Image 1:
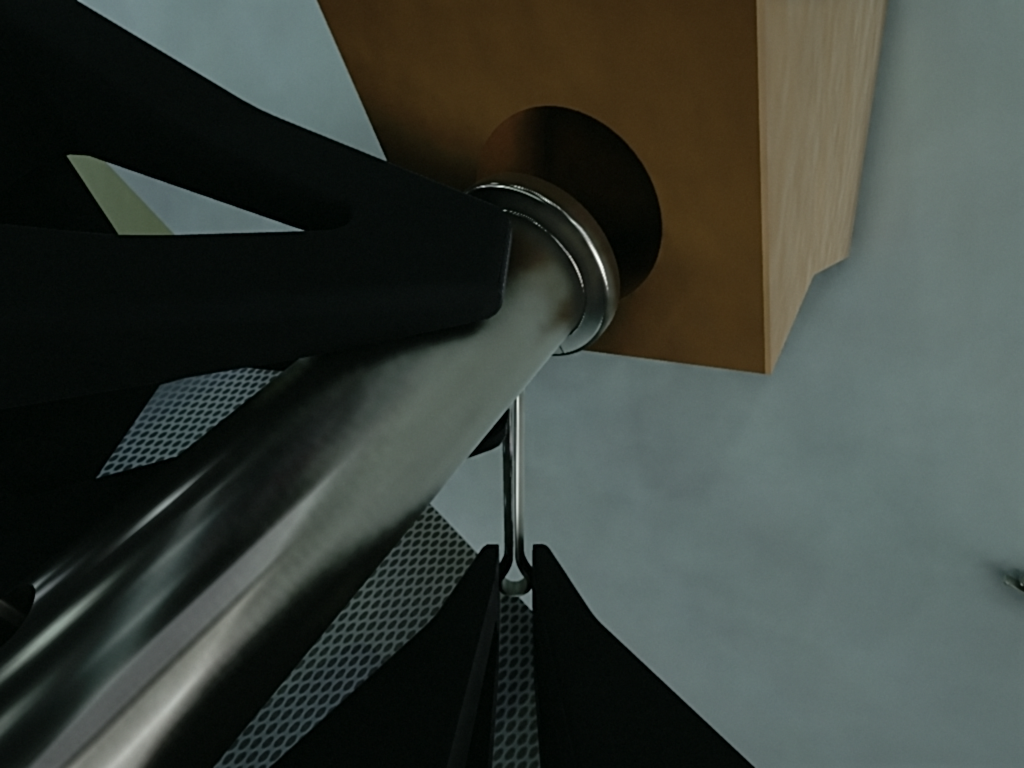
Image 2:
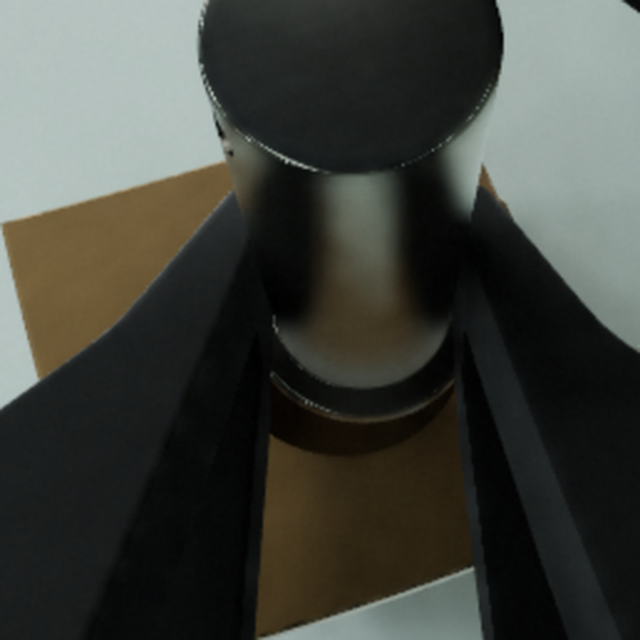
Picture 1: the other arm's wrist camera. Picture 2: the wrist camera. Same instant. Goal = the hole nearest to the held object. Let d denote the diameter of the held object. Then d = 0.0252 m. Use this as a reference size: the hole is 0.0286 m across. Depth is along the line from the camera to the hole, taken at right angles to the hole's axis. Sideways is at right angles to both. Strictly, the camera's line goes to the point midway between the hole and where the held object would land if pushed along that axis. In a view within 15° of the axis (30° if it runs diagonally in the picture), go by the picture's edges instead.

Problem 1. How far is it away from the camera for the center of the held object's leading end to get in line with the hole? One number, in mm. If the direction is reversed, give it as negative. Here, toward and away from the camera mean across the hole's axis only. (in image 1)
-2
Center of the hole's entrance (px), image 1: (561,217)
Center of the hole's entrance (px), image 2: (341,336)
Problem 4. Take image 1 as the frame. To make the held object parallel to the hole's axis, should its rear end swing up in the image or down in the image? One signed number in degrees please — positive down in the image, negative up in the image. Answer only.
0
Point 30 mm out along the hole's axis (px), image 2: (333,258)
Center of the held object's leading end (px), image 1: (533,265)
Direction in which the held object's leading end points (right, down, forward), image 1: [0.54, -0.64, 0.55]
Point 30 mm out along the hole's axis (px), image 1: (423,349)
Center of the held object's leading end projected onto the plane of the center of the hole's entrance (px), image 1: (564,234)
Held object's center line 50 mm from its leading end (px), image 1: (209,587)
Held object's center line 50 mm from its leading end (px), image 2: (354,127)
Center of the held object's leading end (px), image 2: (362,312)
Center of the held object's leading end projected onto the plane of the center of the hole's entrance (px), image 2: (363,331)
